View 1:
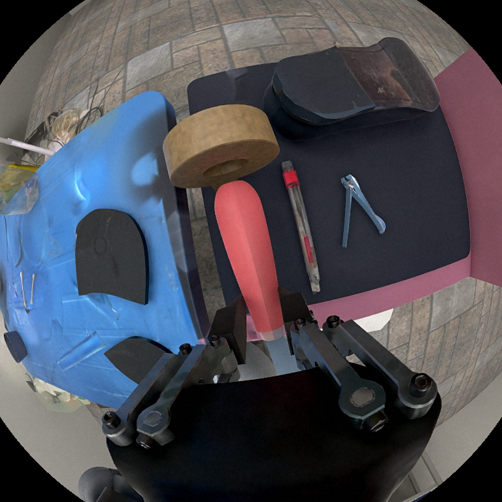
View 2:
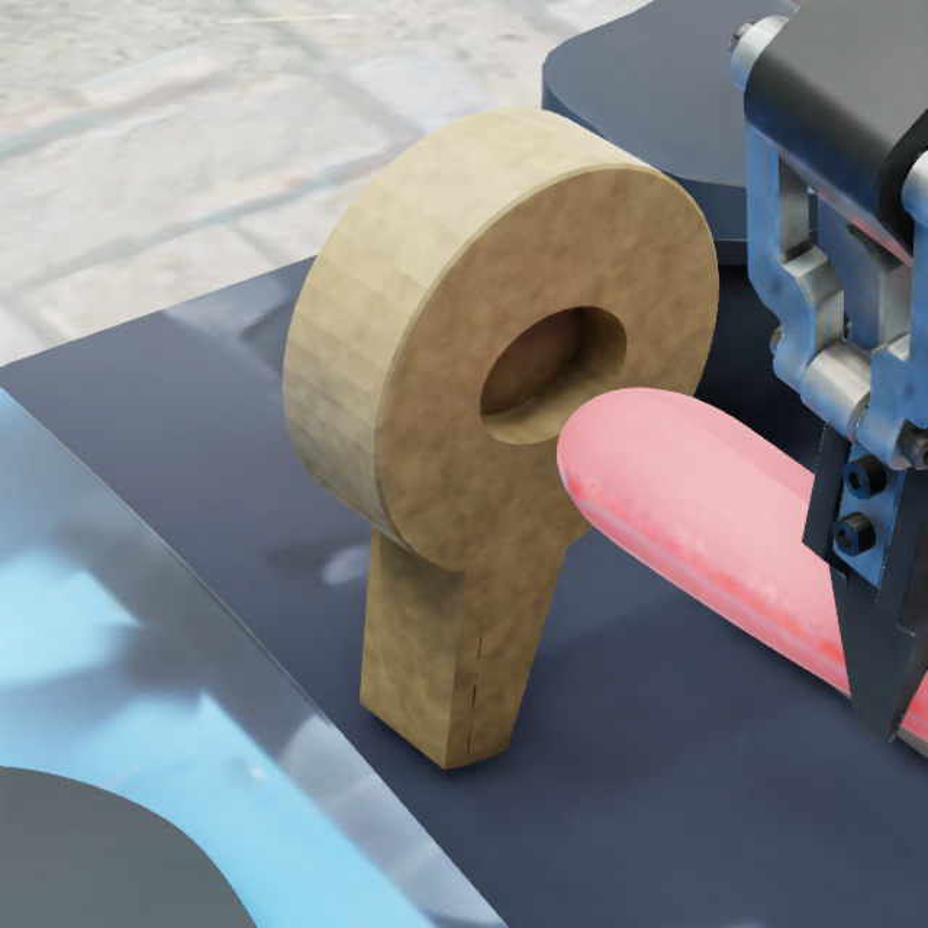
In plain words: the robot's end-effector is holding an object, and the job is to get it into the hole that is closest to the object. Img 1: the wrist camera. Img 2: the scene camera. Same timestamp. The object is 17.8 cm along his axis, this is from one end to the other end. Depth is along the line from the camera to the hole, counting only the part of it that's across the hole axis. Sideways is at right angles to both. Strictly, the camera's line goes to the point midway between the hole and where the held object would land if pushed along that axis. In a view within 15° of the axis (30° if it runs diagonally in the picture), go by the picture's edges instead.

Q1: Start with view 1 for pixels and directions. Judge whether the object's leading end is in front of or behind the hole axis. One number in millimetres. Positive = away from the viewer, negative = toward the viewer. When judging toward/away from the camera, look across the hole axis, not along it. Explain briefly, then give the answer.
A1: View 1: leading end at [231, 183], hole at [225, 167]
View 2: leading end at [596, 428], hole at [554, 375]
Let g be the gap along the axis, d the offset away from view 1's camera, and s the offset to the right in view 1
s ≈ 0.3 mm
In view 1 it looks 11.4 mm out along the axis: 0.95 g + 0.32 d = 11.4
In view 2 it looks 3.4 mm across the axis (down is positive): 0.77 d - 0.64 s = 3.4
Solving: g = 10.4 mm, d = 4.7 mm
Final answer: 4.7

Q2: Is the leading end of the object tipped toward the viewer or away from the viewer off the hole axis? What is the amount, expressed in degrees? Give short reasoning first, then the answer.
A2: If it were straight, the object would be seen about 76° from end-on
It's seen about 74° from end-on
Its tail end leans 76 - 74 = 2° toward the viewer, so its leading end points away from the viewer
Final answer: 2 deg away

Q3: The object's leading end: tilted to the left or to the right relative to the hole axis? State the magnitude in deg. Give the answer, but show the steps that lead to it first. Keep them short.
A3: Leading end at [231, 183]
50 mm back along its center line: [252, 255]
If it were straight, that would be at [253, 254]
The difference has a component of 1.0 px to the left
At about 1.51 px/mm, that's 1.0 / 1.51 = 0.7 mm
Its tail end leans asin(0.7 / 50) = 1° that way, so its leading end points to the right
Final answer: 1 deg right
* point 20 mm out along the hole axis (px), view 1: [234, 195]
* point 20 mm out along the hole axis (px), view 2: [637, 429]
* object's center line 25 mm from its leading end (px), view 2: [701, 493]
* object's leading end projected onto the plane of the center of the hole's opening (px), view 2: [553, 399]
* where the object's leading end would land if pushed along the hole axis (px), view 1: [227, 169]

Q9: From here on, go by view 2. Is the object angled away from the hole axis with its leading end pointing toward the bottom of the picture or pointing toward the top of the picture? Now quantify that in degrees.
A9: 1 deg down
